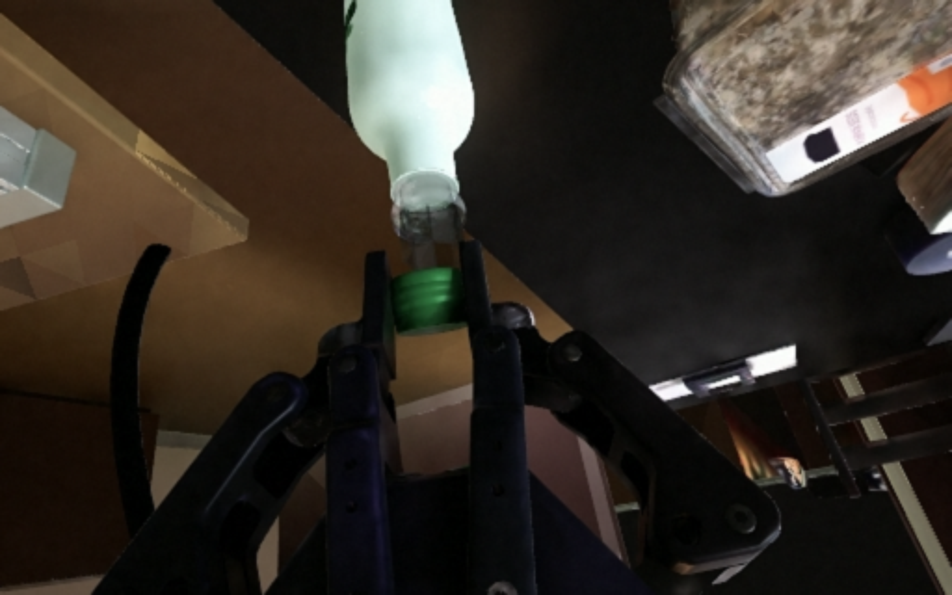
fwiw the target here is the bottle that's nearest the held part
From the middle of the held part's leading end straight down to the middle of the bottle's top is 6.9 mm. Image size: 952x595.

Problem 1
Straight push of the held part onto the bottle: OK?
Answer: No. Tilt the held part's rear end 17° nearer to the camera, pivoting on its leading end. Shift the held part 3.0 mm to the right. Then slide it straight on.
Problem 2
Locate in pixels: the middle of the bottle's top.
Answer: [434, 257]
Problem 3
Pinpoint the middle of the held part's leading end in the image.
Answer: [428, 276]
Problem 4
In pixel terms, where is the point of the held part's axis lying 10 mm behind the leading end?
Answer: [432, 307]
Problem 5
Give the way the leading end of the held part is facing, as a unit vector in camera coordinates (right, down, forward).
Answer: [-0.15, -0.98, 0.16]
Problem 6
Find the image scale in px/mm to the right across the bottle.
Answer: 3.0
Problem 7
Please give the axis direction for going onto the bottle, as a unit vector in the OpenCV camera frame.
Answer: [-0.16, -0.89, 0.44]
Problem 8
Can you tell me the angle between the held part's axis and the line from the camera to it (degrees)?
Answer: 78°
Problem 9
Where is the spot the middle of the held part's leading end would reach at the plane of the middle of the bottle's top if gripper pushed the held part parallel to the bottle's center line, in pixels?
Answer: [425, 258]
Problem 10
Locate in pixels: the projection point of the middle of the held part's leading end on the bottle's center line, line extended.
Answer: [437, 275]
